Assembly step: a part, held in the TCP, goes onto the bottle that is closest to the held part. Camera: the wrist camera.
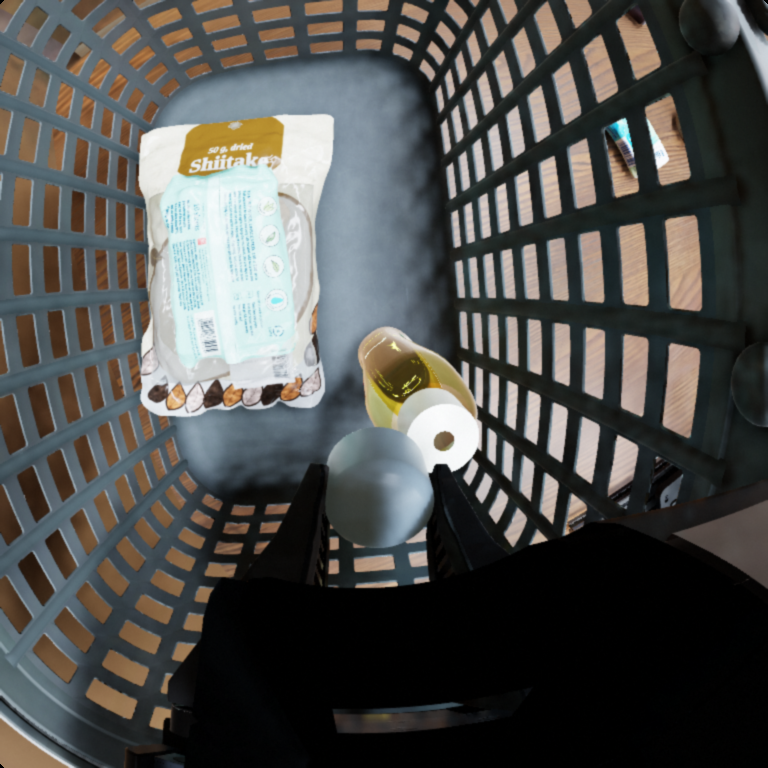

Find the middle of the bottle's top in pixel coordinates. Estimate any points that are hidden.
(443, 441)

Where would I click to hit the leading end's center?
(375, 470)

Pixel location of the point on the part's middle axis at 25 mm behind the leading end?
(381, 517)

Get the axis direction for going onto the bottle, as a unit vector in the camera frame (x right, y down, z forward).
[-0.08, -0.23, 0.97]

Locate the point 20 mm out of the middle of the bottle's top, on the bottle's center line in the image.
(458, 464)

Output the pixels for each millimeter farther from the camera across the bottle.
2.5

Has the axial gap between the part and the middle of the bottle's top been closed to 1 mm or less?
no

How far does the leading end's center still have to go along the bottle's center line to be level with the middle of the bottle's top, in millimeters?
7.0 mm

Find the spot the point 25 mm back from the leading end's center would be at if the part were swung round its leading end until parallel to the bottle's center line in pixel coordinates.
(381, 509)

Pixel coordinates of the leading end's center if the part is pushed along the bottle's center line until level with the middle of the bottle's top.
(374, 461)

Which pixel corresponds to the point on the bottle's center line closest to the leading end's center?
(448, 448)

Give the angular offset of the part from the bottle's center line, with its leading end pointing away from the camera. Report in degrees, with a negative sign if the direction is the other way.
-6

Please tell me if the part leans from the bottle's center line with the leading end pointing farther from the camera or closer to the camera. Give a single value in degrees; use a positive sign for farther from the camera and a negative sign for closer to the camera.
-6
